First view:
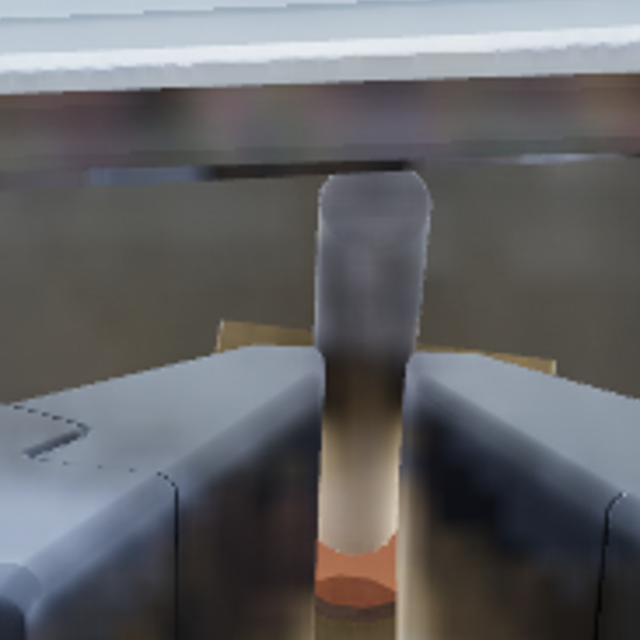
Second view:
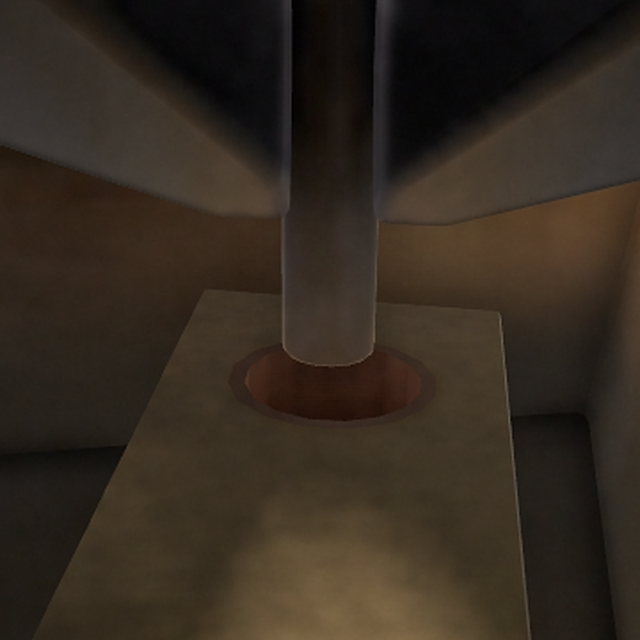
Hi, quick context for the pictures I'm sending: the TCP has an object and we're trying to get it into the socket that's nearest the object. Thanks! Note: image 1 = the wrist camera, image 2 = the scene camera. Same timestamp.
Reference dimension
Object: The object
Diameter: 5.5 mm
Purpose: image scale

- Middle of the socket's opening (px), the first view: [358, 525]
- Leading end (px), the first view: [353, 518]
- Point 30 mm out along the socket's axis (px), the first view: [384, 273]
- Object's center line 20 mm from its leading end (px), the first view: [365, 338]
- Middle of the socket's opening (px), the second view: [334, 380]
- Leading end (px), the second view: [328, 353]
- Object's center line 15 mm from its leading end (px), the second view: [332, 106]
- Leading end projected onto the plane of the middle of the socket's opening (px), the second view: [327, 383]
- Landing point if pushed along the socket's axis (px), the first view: [351, 533]
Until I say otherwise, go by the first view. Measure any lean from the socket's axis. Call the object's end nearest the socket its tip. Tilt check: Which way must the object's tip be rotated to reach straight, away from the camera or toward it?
The tip must be rotated 4° away from the camera.
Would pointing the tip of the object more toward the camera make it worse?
Yes
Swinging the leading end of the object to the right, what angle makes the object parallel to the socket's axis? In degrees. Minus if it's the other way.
-1
